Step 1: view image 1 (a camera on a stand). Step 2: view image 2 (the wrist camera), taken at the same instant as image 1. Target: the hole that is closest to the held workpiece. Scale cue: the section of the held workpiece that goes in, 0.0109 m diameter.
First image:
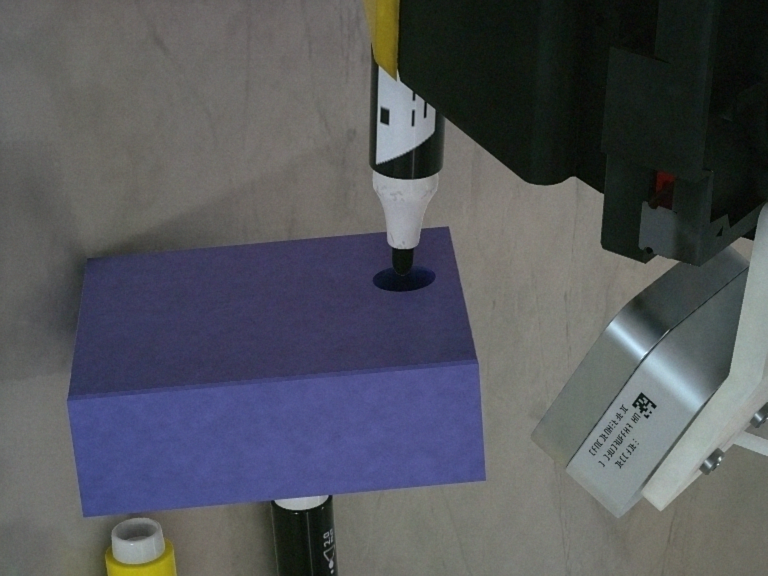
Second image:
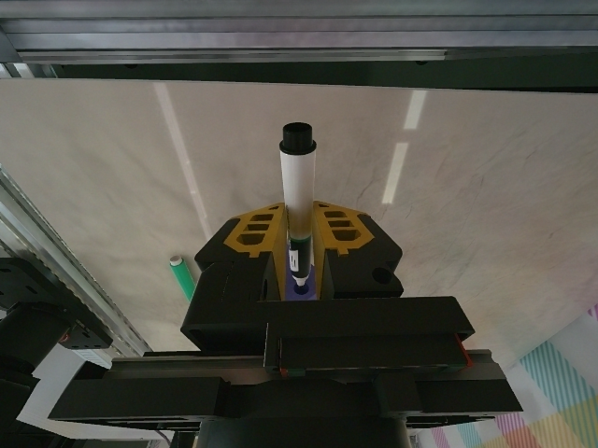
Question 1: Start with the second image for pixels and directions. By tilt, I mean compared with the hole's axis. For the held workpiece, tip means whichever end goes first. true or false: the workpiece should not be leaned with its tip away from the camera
true
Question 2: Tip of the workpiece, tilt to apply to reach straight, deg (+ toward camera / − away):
8°
